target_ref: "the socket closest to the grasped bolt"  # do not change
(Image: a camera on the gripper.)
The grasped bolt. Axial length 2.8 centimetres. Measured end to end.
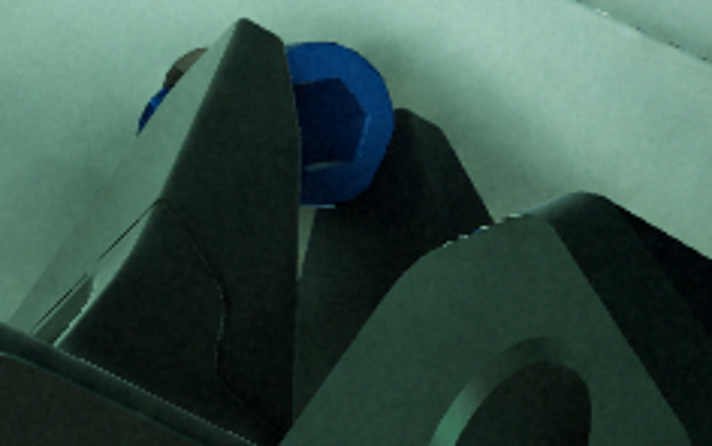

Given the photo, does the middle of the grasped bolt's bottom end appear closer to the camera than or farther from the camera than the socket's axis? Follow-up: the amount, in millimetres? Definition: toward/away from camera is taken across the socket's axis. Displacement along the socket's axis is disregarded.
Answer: Closer, 5.4 mm

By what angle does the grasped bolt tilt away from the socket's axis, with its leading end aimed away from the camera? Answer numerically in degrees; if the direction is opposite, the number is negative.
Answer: -1

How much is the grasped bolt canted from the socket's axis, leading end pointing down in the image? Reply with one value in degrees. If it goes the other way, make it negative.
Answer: -2

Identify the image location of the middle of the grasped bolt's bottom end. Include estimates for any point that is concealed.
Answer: [178, 130]

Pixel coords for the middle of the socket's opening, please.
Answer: [209, 97]

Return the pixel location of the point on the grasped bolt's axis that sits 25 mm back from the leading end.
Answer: [305, 124]

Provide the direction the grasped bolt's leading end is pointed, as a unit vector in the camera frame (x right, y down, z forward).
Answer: [-0.52, 0.16, 0.84]

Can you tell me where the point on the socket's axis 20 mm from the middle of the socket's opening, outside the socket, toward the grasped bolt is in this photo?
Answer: [302, 82]

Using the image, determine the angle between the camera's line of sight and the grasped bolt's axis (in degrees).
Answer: 23°

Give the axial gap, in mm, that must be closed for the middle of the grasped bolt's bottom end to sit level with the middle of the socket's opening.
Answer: 5.1 mm

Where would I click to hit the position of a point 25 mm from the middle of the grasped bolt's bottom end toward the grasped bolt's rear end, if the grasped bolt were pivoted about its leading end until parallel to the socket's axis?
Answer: [299, 114]

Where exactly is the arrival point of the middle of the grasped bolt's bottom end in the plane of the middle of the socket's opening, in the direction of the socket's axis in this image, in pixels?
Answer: [157, 133]
